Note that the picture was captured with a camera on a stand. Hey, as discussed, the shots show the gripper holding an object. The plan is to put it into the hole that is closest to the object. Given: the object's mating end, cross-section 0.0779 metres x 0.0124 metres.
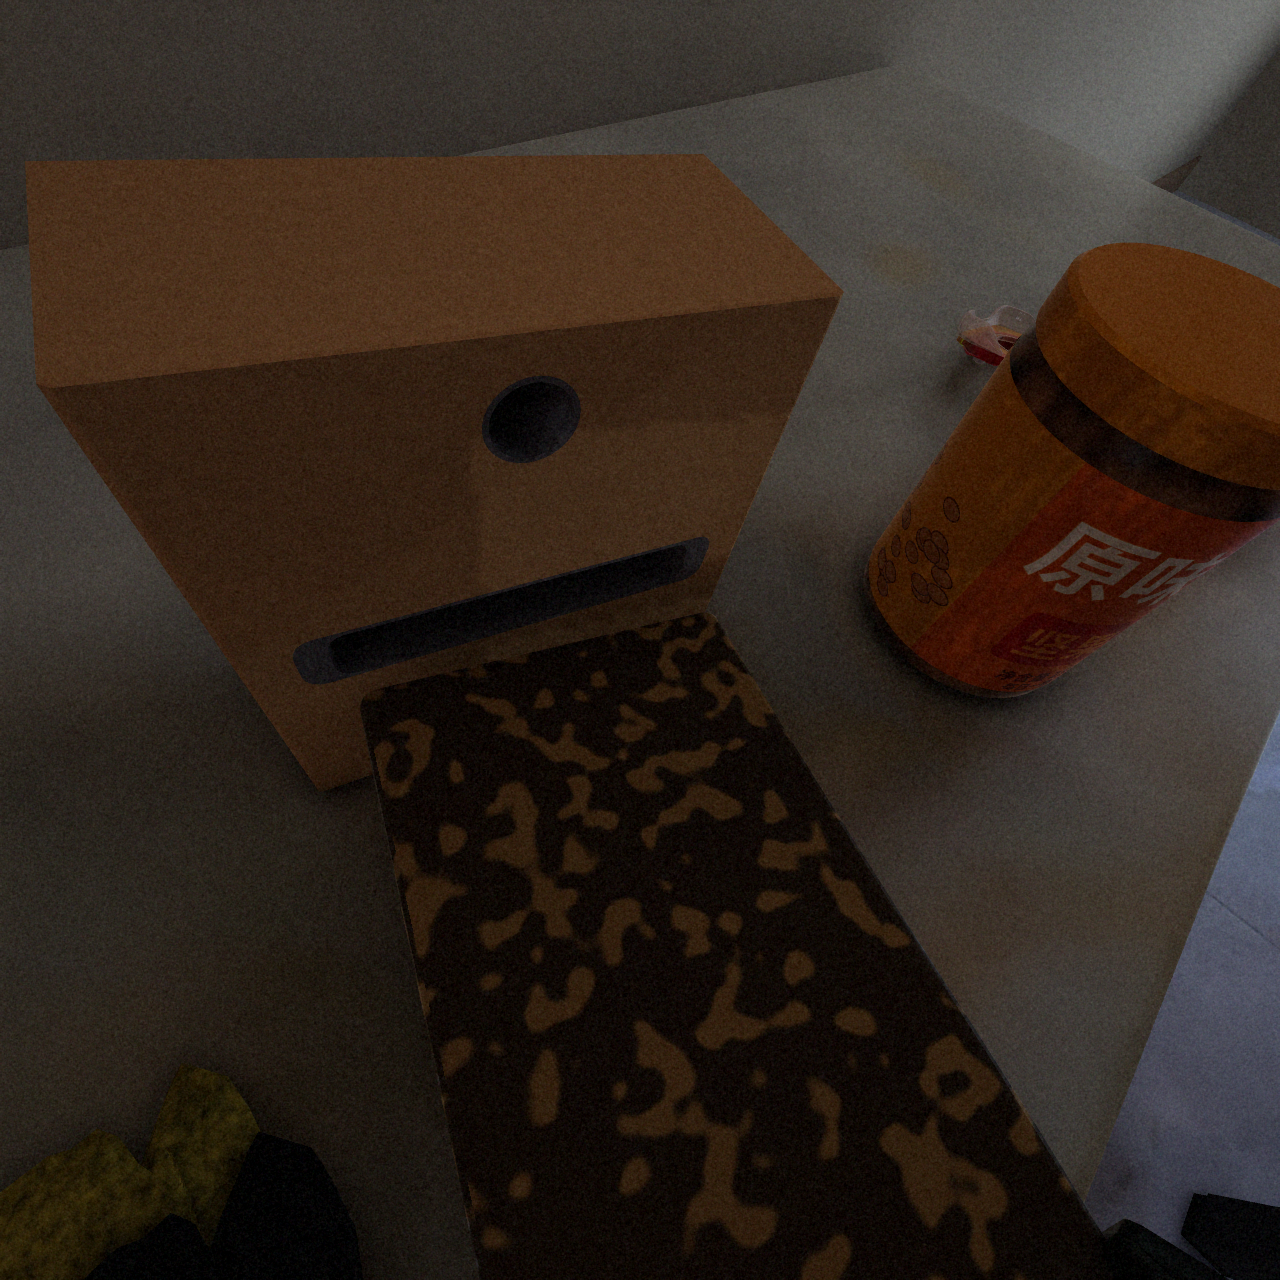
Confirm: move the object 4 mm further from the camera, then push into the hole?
No. That move goes the wrong way. Tilt the object's tail end 5.3° further from the camera, pivoting on its leading end. Roll it 2.2° anticlockwise, as seen from its tail end. Shift the object 4 mm nearer to the camera. Then guide it straight in.
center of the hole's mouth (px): (525, 605)
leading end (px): (551, 657)
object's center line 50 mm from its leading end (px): (644, 878)
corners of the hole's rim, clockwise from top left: (322, 640), (690, 542), (677, 579), (339, 677)
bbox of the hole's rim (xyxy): [322, 542, 690, 677]
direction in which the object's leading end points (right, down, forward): [-0.40, -0.76, 0.52]
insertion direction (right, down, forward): [-0.43, -0.79, 0.43]
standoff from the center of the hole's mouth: 12 mm
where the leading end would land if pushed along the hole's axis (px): (531, 614)
